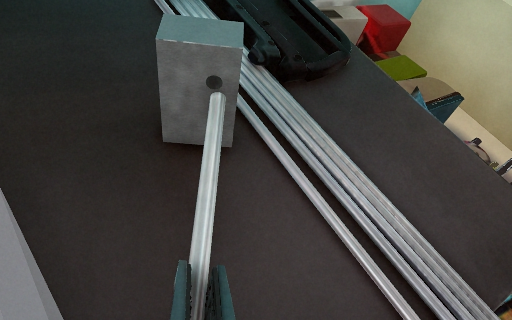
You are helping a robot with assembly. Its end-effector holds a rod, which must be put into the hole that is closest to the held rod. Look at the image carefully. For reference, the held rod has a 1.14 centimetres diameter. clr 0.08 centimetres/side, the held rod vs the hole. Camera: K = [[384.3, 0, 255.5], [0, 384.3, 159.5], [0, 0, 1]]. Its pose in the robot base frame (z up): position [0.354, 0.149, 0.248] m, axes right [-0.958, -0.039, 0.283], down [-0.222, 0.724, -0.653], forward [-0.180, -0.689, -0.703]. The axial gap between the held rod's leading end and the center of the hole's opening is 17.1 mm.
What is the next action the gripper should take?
Tilt the rod's tail end 8° to the near side, pivoting on its leading end. Move the rod 4 mm left. Then slide it straight in.
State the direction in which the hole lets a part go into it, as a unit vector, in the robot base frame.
[0.05, -1.00, 0.00]
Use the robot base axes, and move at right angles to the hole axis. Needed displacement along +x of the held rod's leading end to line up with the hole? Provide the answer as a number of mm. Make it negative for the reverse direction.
+4
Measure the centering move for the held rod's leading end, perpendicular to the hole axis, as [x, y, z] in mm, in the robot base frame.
[4.1, 0.2, 0.0]
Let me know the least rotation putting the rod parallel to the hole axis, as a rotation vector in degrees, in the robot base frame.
[8, 0, 0]
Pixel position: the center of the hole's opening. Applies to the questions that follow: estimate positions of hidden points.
(214, 82)
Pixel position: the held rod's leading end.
(218, 97)
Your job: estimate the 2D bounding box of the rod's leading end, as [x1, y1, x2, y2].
[210, 92, 225, 102]
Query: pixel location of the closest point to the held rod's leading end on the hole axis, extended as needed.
(212, 96)
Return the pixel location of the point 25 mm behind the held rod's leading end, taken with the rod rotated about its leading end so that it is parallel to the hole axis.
(216, 119)
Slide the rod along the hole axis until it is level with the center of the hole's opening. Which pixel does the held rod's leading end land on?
(219, 83)
